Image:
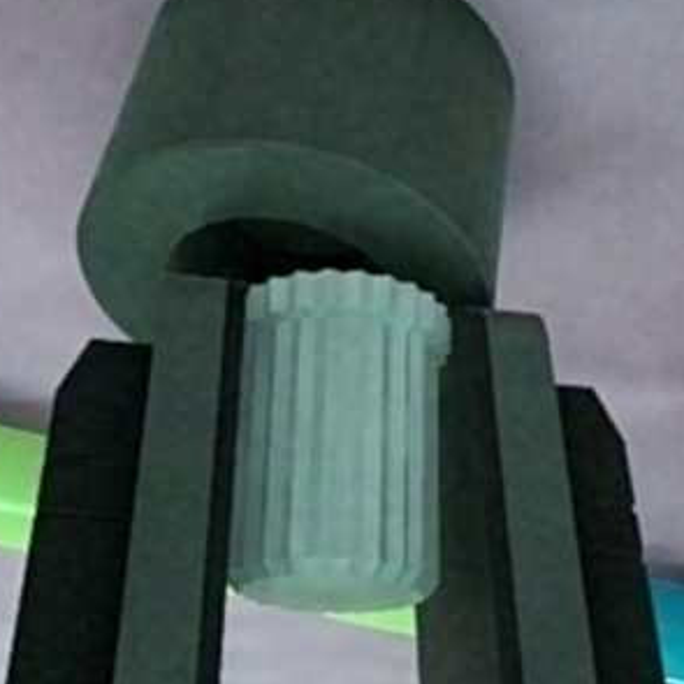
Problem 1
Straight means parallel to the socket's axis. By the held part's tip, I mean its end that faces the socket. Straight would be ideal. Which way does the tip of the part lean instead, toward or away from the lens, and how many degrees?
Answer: Toward the lens, 10°
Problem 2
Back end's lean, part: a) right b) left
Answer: a
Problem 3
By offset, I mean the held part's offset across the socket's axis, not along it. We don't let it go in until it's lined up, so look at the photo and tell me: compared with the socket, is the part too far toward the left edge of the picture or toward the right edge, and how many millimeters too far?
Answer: Toward the right edge, 5 mm
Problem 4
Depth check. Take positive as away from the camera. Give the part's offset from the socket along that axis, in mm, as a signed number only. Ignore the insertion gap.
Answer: -6
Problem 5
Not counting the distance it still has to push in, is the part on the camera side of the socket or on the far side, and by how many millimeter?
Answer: On the camera side, 6 mm.
